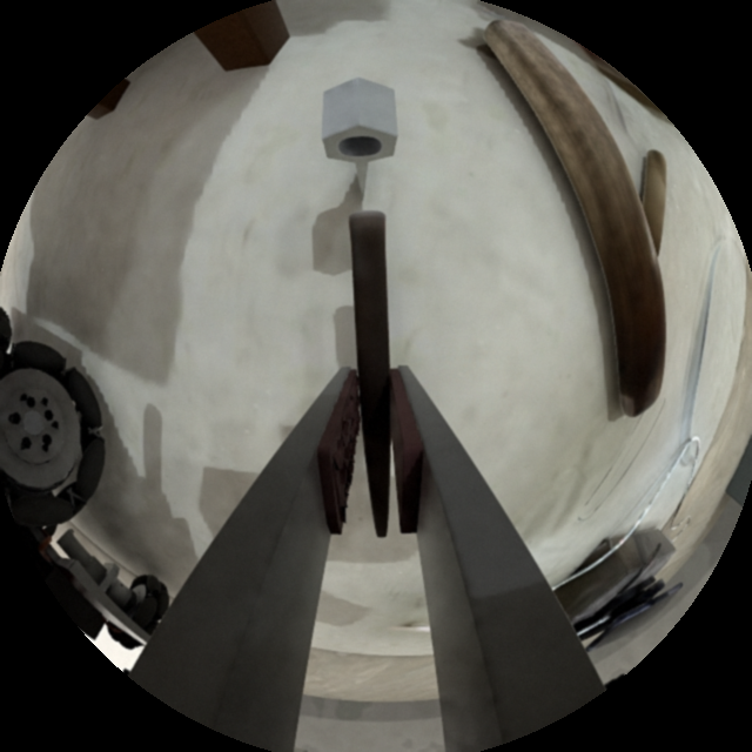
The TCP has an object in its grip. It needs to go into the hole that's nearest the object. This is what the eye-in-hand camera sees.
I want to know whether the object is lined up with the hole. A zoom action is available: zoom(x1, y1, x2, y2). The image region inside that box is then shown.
zoom(210, 60, 530, 380)
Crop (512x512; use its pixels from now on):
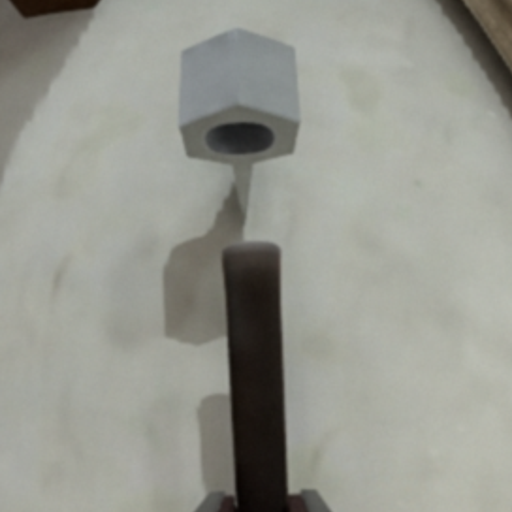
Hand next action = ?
Move the object 1.6 mm left. Then push it straight in.
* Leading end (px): (250, 246)
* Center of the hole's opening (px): (239, 139)
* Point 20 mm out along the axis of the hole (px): (241, 222)
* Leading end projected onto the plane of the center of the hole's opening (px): (247, 138)
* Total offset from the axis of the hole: 1.6 mm
